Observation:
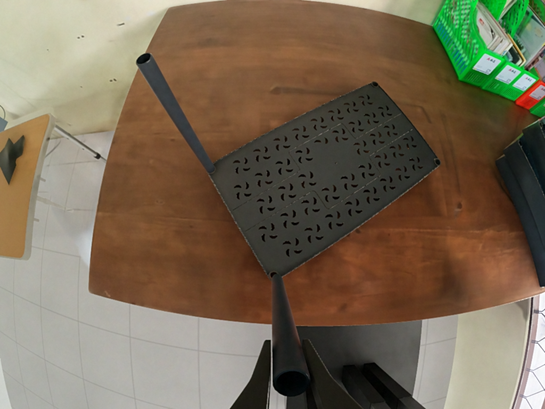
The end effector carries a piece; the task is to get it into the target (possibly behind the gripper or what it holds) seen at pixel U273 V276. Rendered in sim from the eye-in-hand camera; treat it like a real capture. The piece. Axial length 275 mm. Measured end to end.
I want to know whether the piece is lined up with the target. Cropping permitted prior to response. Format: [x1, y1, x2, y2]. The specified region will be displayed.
[230, 250, 330, 350]
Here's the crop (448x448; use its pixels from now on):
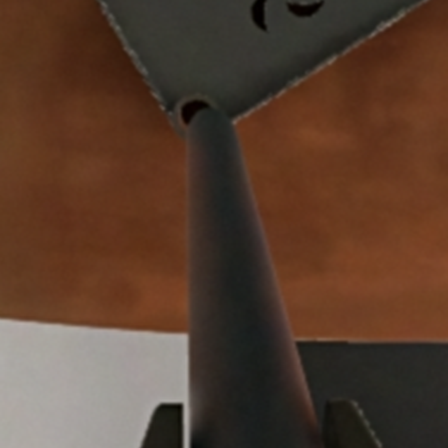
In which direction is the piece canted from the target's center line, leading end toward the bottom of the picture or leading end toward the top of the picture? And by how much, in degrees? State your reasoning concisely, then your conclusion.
Leading end at (209, 126)
50 mm back along its center line: (213, 155)
If it were straight, that would be at (210, 134)
The difference has a component of 21.5 px toward the bottom of the picture
At about 3.48 px/mm, that's 21.5 / 3.48 = 6.2 mm
Its back end leans asin(6.2 / 50) = 7° that way, so its leading end points toward the top of the picture
Answer: up, 7 degrees
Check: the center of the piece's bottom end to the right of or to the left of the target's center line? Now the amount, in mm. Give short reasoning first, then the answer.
Leading end at (209, 126), target at (196, 118)
Gap along the axis ≈ 14.6 mm
Pushed straight in, it lands at (209, 124)
Its miss has a component of 13.4 px right
Scale that way ≈ 2.96 px/mm
Offset = 13.4 / 2.96 = 4.5 mm
Answer: right, 4.5 mm
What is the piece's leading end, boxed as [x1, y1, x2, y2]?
[190, 107, 228, 145]
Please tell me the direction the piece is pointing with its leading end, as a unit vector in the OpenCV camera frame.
[-0.01, 0.12, 0.99]
